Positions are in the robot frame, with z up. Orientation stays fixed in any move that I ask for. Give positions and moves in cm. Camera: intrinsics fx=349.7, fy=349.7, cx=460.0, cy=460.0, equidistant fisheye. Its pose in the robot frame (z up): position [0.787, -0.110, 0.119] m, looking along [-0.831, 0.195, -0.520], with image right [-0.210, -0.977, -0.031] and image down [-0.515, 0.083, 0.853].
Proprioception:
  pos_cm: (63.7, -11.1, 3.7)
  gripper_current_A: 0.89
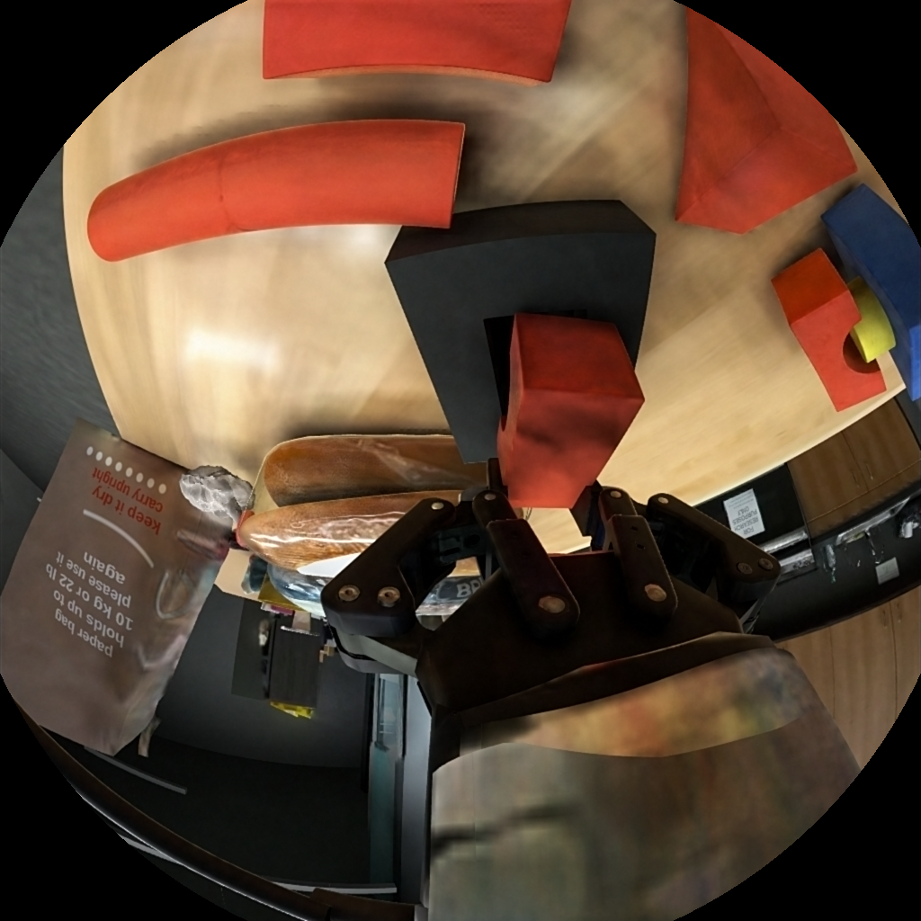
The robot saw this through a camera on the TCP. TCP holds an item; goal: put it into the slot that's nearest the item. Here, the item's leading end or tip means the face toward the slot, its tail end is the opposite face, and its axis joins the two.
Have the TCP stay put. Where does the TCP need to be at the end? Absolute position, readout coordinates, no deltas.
(63.7, -11.1, 3.7)
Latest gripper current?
0.89 A
